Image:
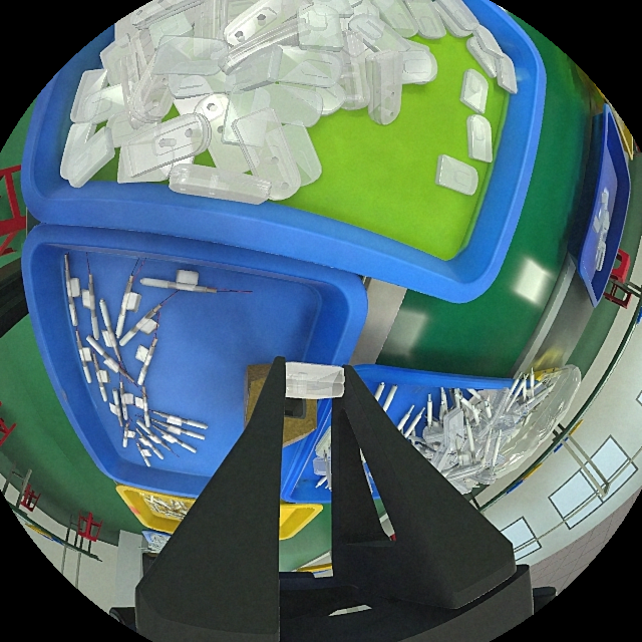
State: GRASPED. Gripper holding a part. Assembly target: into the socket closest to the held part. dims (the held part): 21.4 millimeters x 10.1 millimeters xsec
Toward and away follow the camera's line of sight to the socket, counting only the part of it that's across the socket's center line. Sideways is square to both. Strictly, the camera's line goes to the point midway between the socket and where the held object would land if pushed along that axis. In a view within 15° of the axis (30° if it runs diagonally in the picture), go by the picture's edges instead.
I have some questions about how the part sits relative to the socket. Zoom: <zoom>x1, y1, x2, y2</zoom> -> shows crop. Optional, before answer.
<zoom>220, 240, 400, 420</zoom>
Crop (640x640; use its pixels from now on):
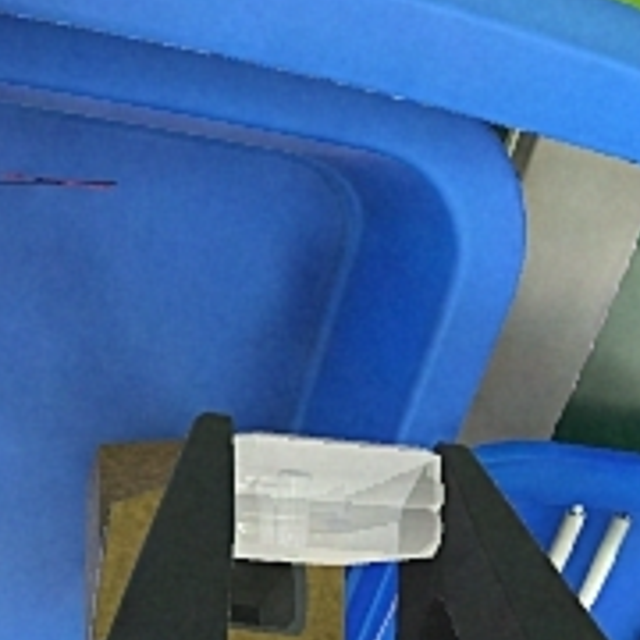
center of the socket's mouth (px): (225, 586)
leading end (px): (266, 525)
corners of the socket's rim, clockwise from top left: (157, 541), (296, 561), (294, 629), (150, 611)
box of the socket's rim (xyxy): [150, 541, 296, 629]
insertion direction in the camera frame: [-0.31, 0.60, 0.74]
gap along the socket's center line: 22.1 mm
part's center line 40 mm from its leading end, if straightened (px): (353, 380)
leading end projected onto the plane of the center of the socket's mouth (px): (236, 575)
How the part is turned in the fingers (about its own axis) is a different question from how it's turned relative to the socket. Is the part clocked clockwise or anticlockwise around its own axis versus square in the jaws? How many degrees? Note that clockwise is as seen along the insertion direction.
anticlockwise, 1.3 deg
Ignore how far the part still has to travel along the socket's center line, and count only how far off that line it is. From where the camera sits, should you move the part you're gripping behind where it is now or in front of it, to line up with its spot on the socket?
In front
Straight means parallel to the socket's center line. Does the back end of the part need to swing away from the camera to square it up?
Yes
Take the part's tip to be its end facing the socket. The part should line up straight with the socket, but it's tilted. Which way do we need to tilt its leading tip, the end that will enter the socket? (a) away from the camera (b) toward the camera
b
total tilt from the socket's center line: 19.9 deg
